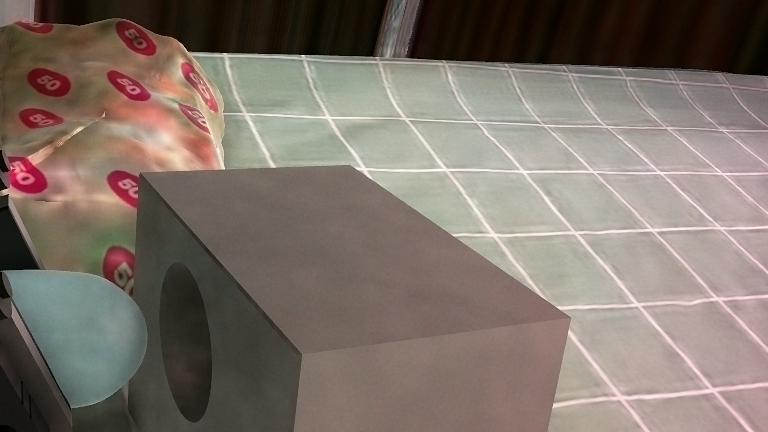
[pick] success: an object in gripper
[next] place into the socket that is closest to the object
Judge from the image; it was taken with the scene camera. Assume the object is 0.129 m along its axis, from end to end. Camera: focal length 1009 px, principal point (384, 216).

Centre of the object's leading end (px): (146, 336)
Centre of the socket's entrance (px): (183, 342)
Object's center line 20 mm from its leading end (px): (55, 339)
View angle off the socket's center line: 72°
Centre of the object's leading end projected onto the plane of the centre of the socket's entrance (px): (173, 333)
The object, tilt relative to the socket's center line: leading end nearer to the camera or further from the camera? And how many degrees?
Nearer, 7°
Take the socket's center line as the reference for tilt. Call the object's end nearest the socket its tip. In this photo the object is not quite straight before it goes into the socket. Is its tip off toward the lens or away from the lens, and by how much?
Toward the lens, 7°
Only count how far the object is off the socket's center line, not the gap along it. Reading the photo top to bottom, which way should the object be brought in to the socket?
Toward the bottom
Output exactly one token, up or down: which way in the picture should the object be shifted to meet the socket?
down
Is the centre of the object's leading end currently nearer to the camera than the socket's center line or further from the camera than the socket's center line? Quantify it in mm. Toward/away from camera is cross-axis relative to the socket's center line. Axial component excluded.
Further, 7 mm
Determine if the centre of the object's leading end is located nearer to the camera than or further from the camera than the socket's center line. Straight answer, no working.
Further
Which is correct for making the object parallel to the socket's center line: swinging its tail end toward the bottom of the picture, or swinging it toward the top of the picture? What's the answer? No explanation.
Down
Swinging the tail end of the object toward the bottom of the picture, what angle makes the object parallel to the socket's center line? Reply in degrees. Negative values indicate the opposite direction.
5
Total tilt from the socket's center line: 8°
